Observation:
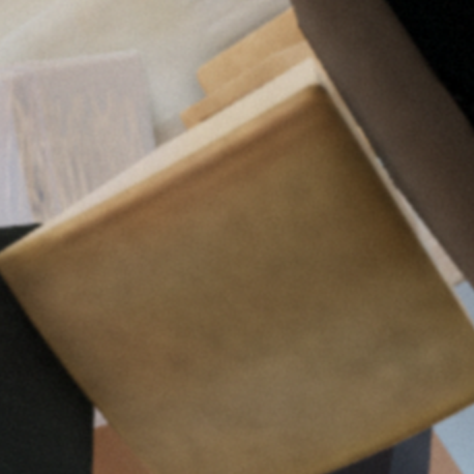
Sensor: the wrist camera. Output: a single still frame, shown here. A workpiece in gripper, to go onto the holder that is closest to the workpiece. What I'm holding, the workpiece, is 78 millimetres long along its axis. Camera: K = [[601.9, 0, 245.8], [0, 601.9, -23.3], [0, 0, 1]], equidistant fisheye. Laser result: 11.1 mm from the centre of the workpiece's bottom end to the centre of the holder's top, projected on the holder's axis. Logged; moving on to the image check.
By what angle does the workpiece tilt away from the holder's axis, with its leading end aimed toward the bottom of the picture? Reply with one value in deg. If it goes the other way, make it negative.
+5
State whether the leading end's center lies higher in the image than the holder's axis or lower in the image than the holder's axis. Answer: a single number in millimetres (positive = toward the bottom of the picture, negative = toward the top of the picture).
+7.3
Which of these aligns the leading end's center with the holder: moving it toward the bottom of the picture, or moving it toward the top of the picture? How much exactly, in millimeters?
7.3 mm up
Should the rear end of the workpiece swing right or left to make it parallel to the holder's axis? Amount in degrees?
11° left
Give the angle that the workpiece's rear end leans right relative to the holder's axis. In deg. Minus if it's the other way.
+11
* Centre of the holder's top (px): (257, 137)
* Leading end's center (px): (282, 181)
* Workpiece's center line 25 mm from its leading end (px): (276, 211)
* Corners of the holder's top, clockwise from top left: (175, 114), (276, 51), (344, 160), (238, 216)
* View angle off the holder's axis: 21°
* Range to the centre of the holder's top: 15.1 cm
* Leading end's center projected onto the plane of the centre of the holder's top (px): (292, 168)
